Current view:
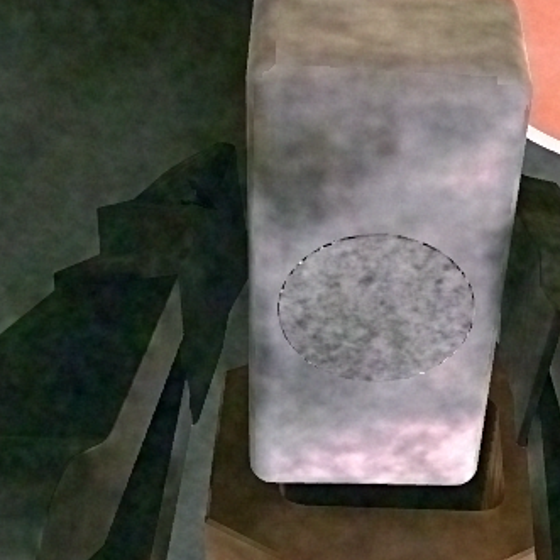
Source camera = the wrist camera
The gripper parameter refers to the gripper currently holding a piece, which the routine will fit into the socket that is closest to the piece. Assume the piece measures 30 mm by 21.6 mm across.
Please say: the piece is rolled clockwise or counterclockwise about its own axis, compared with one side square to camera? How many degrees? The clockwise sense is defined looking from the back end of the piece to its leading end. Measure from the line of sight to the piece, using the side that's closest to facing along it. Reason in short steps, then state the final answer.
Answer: Across its leading end, its midline runs from (255, 432) to (468, 436)
Square to the camera, that would run from (256, 428) to (468, 441)
So it's rolled about 3° counterclockwise
Final answer: 3° counterclockwise
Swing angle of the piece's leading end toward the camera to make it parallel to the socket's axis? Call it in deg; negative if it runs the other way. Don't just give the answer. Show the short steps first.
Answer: Leading end at (363, 434)
50 mm back along its center line: (384, 130)
If it were straight, that would be at (388, 131)
The difference has a component of 0.4 px away from the camera
At about 4.93 px/mm, that's 0.4 / 4.93 = 0.1 mm
Its back end leans asin(0.1 / 50) = 0° that way
Final answer: 0
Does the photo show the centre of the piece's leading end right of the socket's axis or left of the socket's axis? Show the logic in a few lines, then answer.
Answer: Leading end at (363, 434), socket at (393, 447)
Gap along the axis ≈ 4.0 mm
Pushed straight in, it lands at (361, 454)
Its miss has a component of 30.6 px left
Scale that way ≈ 7.15 px/mm
Offset = 30.6 / 7.15 = 4.3 mm
Final answer: left
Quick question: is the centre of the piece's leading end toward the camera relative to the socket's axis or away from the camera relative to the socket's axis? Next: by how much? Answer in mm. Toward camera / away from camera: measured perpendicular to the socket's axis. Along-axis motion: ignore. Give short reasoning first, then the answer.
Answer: Leading end at (363, 434), socket at (393, 447)
Gap along the axis ≈ 4.0 mm
Pushed straight in, it lands at (361, 454)
Its miss has a component of 9.5 px toward the camera
Scale that way ≈ 5.21 px/mm
Offset = 9.5 / 5.21 = 1.8 mm
Final answer: 1.8 mm toward
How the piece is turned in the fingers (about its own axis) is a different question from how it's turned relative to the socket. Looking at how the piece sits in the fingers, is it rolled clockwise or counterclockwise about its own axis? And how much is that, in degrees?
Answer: 1° counterclockwise
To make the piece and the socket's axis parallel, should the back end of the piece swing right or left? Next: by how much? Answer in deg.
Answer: 1° right
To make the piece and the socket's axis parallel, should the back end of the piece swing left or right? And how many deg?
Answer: 1° right
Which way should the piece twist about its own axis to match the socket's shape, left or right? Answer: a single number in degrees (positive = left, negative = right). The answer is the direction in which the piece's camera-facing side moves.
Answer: 1
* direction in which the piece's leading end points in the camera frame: [-0.12, 0.73, 0.67]
